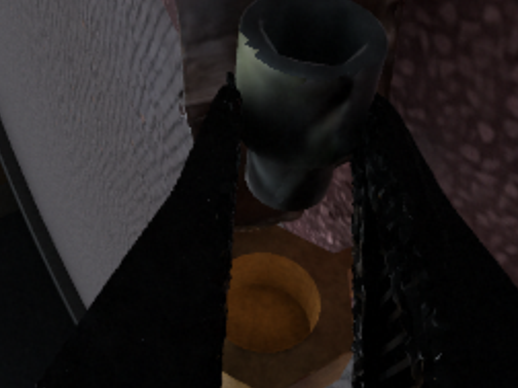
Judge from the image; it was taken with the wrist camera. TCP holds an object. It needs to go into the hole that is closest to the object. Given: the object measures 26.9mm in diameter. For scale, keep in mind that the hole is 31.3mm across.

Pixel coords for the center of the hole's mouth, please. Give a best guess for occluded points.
[264, 300]
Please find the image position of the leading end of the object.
[287, 178]
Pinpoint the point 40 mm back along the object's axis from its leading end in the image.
[312, 40]
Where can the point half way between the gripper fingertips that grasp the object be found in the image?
[301, 100]
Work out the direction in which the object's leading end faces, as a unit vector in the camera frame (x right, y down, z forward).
[-0.15, 0.70, 0.70]
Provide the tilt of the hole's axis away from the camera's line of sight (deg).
27°
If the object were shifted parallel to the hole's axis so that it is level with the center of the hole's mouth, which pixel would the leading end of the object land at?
[271, 271]
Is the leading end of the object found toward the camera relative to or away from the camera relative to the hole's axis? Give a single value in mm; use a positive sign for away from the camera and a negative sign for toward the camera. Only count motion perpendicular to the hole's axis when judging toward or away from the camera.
9.7
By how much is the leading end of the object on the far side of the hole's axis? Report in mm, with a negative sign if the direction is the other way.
9.7
